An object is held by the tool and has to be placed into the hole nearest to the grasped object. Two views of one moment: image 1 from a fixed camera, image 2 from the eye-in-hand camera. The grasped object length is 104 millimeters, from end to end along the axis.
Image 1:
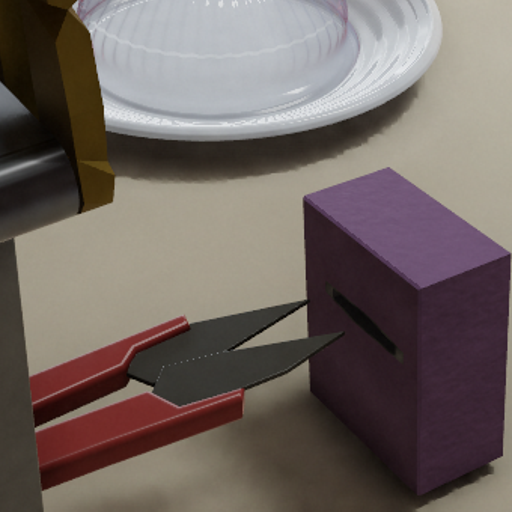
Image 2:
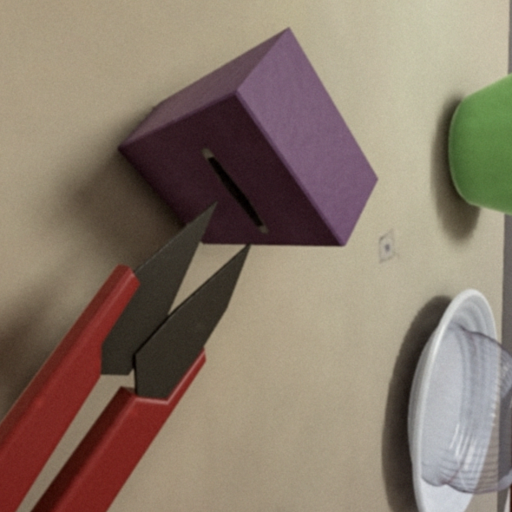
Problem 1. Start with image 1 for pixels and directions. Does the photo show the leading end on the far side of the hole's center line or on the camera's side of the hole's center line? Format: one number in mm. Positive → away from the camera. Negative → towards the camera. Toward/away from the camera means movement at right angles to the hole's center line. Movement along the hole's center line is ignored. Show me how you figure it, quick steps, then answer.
Image 1: leading end at x=327, y=316, hole at x=363, y=320
Image 2: leading end at x=234, y=222, hole at x=237, y=193
Let g be the gap along the axis, d the offset away from image 1's camera, and s the offset downward in image 1
s ≈ -3.1 mm
In image 1 it looks 5.8 mm out along the axis: 0.89 g + 0.45 d = 5.8
In image 2 it looks 2.8 mm across the axis (right is positive): -0.99 d + 0.16 s = 2.8
Solving: g = 8.2 mm, d = -3.3 mm
=> -3.3

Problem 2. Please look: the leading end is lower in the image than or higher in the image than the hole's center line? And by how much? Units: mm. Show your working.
Leading end at x=327, y=316, hole at x=363, y=320
Gap along the axis ≈ 8.1 mm
Pushed straight in, it lands at x=364, y=302
Its miss has a component of 16.8 px up in the image
Scale that way ≈ 5.48 px/mm
Offset = 16.8 / 5.48 = 3.1 mm
=> higher, 3.1 mm

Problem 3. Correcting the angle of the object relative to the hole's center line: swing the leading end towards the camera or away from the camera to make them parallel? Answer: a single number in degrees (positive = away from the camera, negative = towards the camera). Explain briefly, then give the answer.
If it were straight, the object would be seen about 65° from end-on
It's seen about 65° from end-on
Its rear end leans 65 - 65 = 0°
=> 0
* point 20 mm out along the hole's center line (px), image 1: x=269, y=357
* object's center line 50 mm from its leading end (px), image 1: x=65, y=415
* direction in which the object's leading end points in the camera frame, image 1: [0.83, -0.27, 0.48]
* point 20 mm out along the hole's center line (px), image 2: x=187, y=264
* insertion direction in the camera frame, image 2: [0.56, -0.73, 0.40]
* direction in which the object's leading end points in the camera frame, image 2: [0.56, -0.72, 0.41]
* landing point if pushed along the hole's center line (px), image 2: x=253, y=193

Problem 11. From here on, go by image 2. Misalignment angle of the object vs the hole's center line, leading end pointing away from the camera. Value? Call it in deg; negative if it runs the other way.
0
